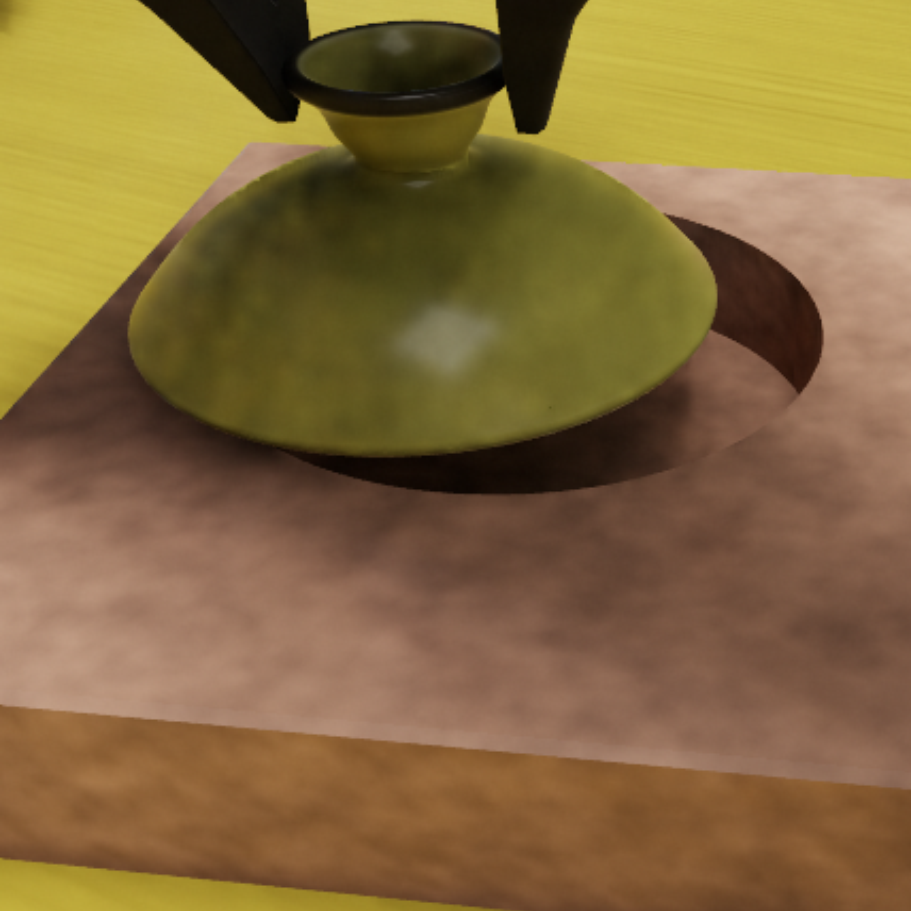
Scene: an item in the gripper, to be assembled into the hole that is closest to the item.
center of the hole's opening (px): (519, 324)
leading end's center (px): (429, 305)
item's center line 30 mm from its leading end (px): (403, 80)
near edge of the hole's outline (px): (541, 493)
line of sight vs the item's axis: 63 degrees
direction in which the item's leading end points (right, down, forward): [0.01, 0.80, 0.60]
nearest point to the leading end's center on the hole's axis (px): (519, 317)
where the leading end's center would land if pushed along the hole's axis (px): (429, 312)
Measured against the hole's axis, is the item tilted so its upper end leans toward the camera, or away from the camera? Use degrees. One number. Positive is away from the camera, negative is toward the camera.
0
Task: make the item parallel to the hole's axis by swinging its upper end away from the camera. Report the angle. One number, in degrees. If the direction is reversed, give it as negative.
0
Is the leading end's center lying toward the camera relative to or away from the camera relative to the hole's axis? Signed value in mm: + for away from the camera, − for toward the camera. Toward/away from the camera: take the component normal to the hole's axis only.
4.9
